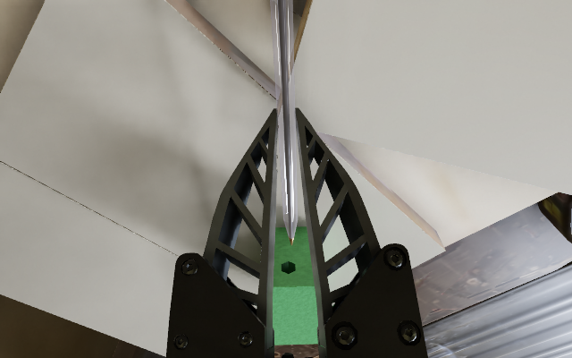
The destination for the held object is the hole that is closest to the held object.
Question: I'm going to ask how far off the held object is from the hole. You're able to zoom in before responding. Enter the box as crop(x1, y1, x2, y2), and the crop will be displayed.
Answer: crop(240, 170, 350, 280)
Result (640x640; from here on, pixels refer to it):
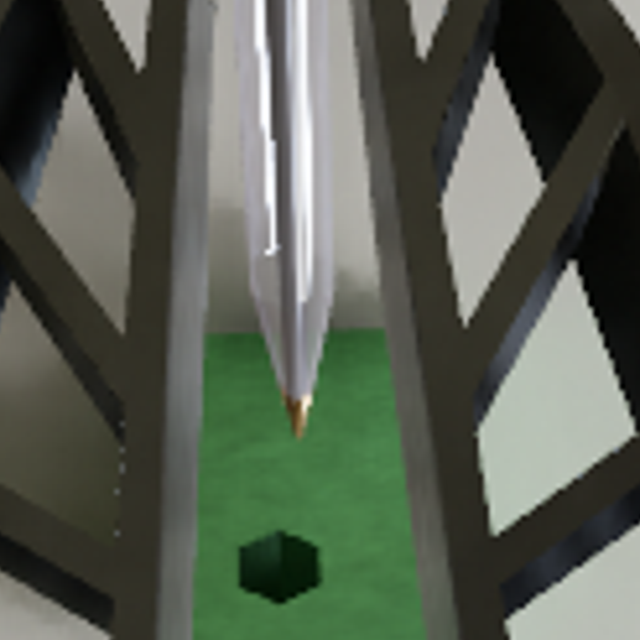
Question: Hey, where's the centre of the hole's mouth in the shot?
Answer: (279, 566)
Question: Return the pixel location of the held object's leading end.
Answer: (298, 435)
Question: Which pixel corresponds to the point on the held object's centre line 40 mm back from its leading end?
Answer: (283, 81)
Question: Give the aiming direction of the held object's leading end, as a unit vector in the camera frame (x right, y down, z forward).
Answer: [0.04, 0.78, 0.62]
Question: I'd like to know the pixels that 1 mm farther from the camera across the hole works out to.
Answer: 8.9
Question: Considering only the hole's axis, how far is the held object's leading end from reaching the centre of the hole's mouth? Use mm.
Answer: 16 mm
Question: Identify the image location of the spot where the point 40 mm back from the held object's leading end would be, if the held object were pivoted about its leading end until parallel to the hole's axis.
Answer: (285, 76)
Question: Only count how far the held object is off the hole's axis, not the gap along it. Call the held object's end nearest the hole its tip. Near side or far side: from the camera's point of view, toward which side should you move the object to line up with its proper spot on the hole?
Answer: Near side
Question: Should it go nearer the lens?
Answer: Yes
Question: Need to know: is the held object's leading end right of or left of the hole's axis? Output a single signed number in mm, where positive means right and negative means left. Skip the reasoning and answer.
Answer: 2
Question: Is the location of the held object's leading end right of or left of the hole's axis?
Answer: Right
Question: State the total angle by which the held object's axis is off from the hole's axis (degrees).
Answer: 1 degree
